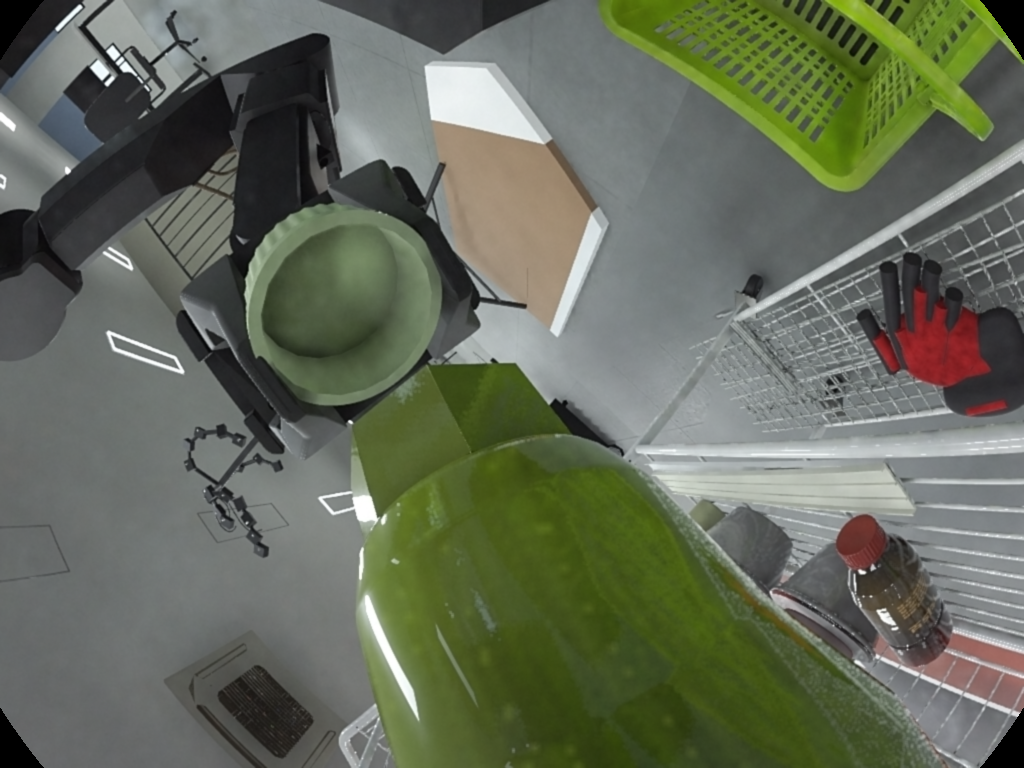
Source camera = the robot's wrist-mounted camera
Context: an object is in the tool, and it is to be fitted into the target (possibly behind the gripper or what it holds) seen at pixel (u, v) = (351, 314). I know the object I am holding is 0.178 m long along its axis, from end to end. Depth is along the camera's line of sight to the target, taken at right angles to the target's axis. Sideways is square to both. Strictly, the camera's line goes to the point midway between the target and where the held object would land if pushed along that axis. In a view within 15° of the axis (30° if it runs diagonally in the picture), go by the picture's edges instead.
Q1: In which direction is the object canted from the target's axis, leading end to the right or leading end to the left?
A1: Right

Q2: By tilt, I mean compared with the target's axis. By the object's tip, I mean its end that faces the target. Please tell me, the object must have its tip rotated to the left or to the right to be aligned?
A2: To the left.

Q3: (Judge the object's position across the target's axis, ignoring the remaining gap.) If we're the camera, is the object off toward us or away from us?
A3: away from us

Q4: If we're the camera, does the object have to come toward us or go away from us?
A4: toward us
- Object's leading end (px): (451, 448)
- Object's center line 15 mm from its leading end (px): (502, 548)
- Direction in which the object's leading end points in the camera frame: [-0.43, -0.58, 0.69]
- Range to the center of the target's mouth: 6.6 cm
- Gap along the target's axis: 0.026 m
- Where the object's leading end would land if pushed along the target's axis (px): (372, 359)
